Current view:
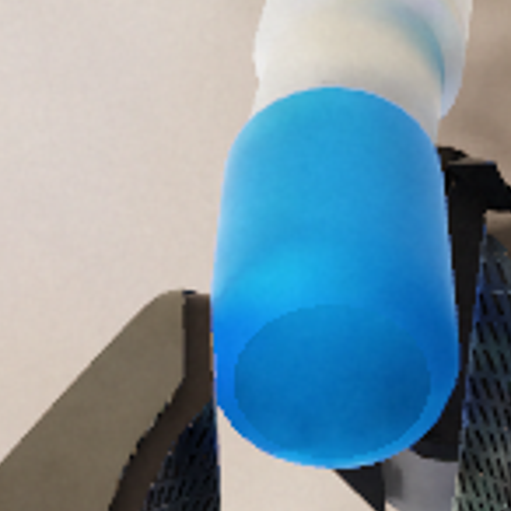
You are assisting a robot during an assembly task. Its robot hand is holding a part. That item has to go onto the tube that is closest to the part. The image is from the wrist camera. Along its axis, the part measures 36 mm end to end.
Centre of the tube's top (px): (339, 151)
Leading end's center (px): (333, 185)
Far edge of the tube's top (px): (324, 221)
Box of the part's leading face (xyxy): [223, 85, 442, 275]
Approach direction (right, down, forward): [0.12, -0.73, 0.67]
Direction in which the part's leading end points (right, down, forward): [-0.01, -0.63, 0.78]
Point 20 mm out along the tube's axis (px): (314, 267)
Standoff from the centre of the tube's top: 6.0 mm
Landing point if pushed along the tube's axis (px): (340, 152)
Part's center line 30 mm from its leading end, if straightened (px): (291, 378)
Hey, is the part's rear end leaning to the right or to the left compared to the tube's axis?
Right
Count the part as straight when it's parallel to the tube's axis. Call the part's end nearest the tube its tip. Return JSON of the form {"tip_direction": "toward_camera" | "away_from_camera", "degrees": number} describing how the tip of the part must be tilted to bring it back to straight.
{"tip_direction": "toward_camera", "degrees": 10}
